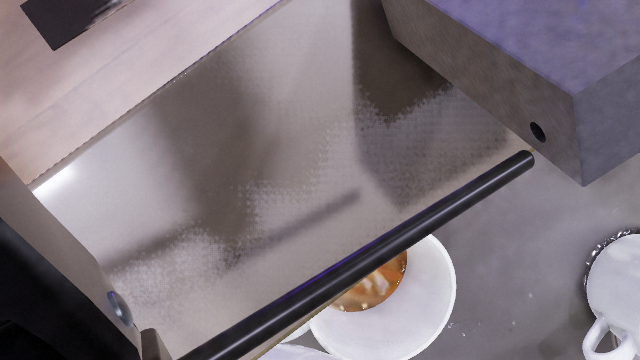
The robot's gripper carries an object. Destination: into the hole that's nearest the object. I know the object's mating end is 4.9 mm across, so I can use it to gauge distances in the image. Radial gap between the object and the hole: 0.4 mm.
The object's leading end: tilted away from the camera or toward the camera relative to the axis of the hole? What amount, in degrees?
away, 15°

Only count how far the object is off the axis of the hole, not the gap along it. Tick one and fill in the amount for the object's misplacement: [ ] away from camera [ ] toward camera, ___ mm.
Toward camera, 8.1 mm

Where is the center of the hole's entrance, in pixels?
(537, 132)

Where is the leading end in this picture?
(529, 157)

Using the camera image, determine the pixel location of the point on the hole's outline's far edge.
(533, 134)

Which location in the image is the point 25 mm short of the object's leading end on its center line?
(442, 211)

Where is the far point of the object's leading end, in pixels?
(523, 160)

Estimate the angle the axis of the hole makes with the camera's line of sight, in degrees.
68°

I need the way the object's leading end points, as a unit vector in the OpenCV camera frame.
[0.82, -0.46, 0.32]

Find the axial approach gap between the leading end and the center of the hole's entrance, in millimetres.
8.1 mm

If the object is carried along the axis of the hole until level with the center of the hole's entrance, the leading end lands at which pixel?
(559, 138)
